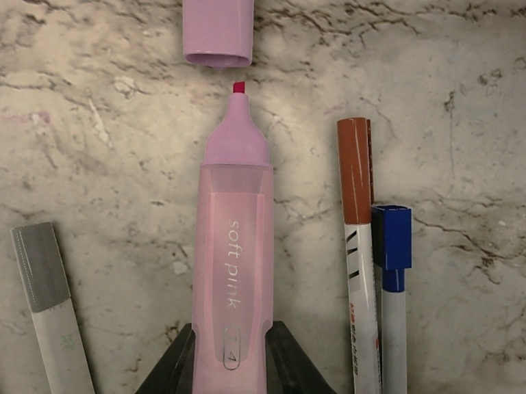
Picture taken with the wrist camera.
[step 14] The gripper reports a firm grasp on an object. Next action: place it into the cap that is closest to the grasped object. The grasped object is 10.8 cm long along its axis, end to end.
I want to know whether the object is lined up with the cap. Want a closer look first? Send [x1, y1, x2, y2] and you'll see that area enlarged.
[150, 20, 310, 180]
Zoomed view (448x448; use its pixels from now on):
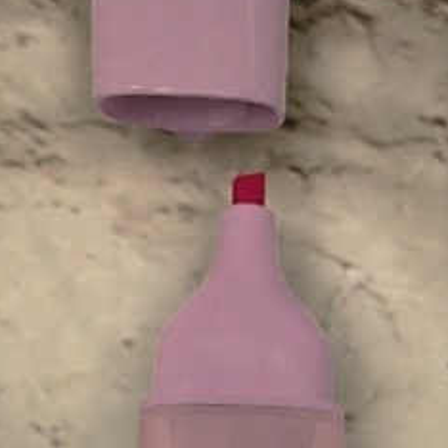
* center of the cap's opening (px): (191, 113)
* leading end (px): (249, 171)
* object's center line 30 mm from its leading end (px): (243, 405)
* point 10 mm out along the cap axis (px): (190, 195)
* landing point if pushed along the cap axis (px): (250, 111)
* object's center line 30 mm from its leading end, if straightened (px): (245, 410)
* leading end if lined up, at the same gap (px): (190, 172)
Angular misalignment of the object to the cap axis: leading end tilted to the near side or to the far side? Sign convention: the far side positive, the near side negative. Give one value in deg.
12
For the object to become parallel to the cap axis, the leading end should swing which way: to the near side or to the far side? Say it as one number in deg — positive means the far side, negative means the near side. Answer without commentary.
-12
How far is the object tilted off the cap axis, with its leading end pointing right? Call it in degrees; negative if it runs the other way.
1
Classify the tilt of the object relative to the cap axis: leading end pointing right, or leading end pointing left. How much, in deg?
right, 1°
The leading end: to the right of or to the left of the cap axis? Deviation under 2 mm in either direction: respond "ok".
right
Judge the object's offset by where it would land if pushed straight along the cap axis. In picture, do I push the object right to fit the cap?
No
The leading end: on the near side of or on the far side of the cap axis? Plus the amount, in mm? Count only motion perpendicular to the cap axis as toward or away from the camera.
near side, 2 mm
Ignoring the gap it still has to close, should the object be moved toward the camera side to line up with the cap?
No
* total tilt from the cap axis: 12°
